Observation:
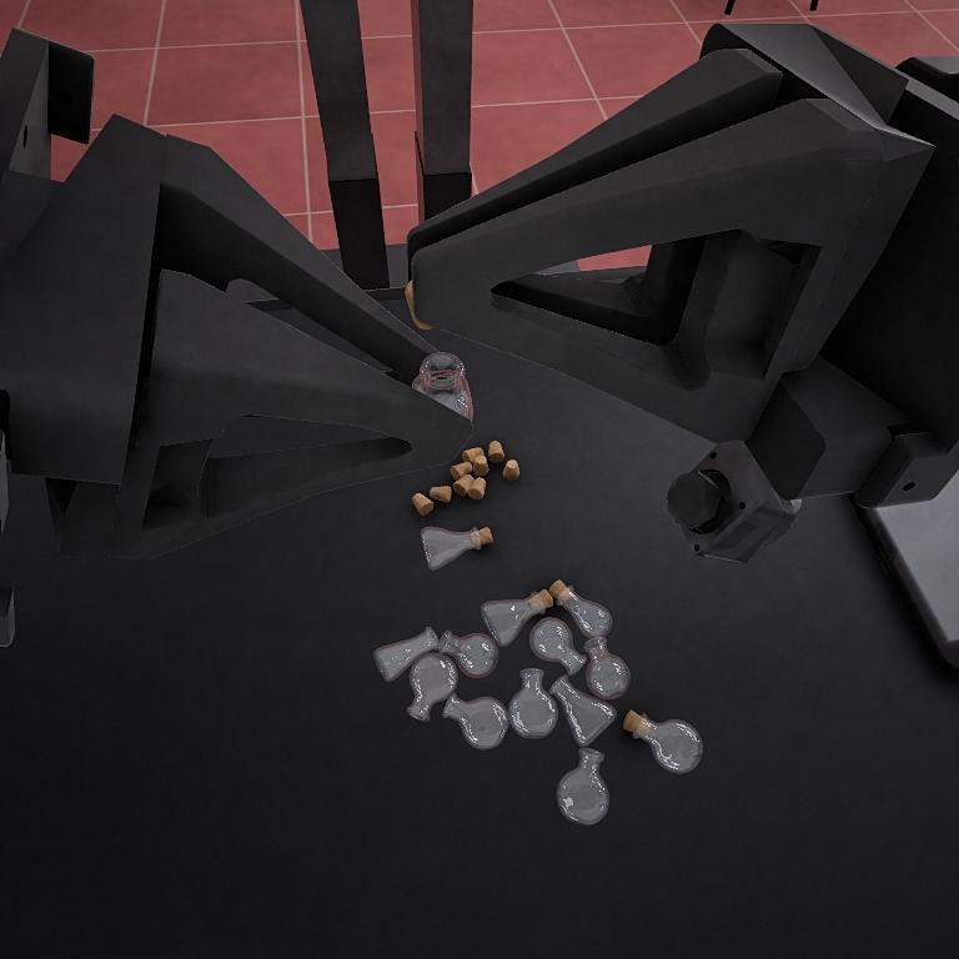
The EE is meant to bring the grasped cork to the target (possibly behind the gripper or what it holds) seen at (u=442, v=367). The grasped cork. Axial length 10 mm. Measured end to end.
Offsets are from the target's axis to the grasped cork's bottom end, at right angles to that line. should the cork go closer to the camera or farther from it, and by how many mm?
closer to the camera, 2.1 mm

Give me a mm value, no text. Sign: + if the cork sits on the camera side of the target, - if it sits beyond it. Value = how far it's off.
-2.1
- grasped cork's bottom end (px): (426, 322)
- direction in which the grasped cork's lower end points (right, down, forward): [-0.03, 0.53, 0.85]
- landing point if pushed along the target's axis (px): (428, 361)
